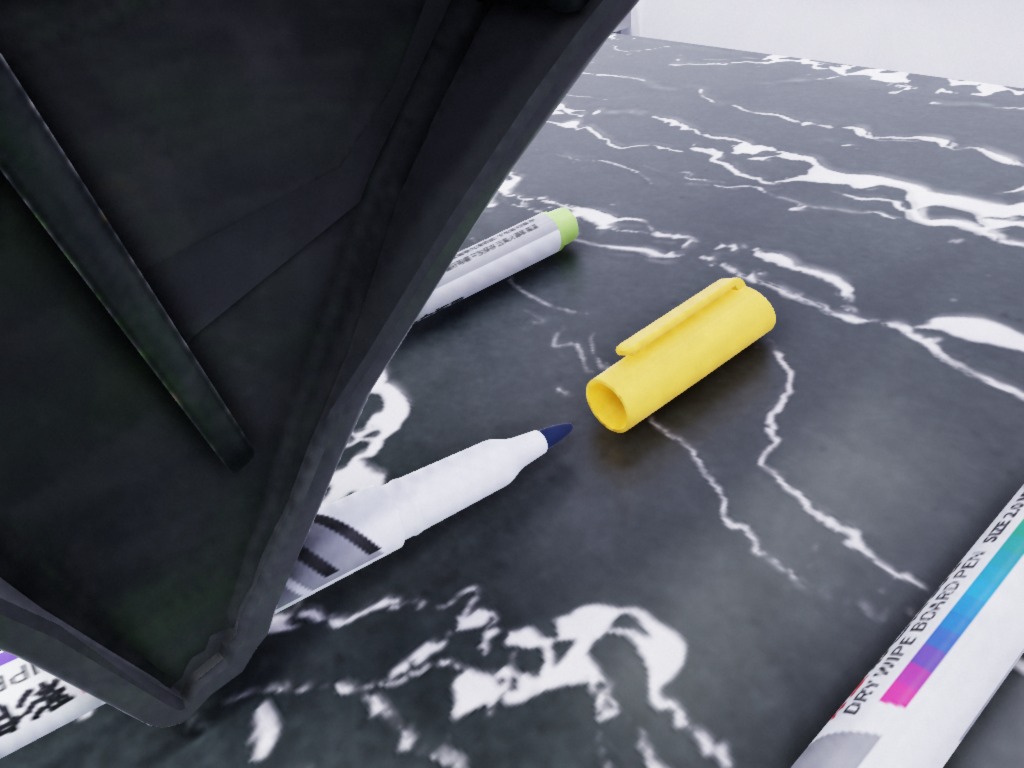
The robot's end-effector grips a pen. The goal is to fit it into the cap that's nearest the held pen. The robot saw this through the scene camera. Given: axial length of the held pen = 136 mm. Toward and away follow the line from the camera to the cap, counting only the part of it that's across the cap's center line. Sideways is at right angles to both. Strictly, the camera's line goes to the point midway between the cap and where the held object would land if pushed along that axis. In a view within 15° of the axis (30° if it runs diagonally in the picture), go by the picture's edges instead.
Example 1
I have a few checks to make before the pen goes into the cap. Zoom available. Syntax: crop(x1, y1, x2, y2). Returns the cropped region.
crop(360, 260, 640, 540)
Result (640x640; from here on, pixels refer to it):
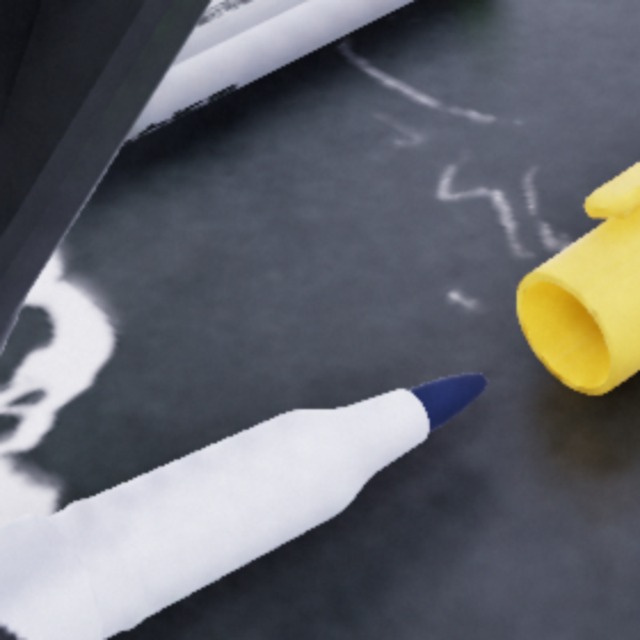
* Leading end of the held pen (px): x=484, y=379
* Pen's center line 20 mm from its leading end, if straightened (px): x=278, y=521
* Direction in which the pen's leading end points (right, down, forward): [0.77, -0.32, 0.56]
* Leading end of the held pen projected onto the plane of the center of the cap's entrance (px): x=548, y=336
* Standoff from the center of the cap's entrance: 6.8 mm
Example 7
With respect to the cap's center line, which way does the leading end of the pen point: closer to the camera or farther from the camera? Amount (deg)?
9° farther
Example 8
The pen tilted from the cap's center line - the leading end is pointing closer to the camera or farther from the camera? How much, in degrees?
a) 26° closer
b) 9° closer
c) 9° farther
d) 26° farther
c
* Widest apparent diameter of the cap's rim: 122 px
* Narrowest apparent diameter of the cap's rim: 64 px
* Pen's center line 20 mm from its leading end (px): x=275, y=481
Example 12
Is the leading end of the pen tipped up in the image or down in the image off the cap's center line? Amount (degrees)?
7° down
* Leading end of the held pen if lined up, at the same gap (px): x=500, y=379
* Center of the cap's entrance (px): x=564, y=335
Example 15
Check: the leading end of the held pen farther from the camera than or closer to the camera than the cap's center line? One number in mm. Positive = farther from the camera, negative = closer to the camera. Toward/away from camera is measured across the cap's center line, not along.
2.1
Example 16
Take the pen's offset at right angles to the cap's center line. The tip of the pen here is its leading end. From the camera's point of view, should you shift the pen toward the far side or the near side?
The near side
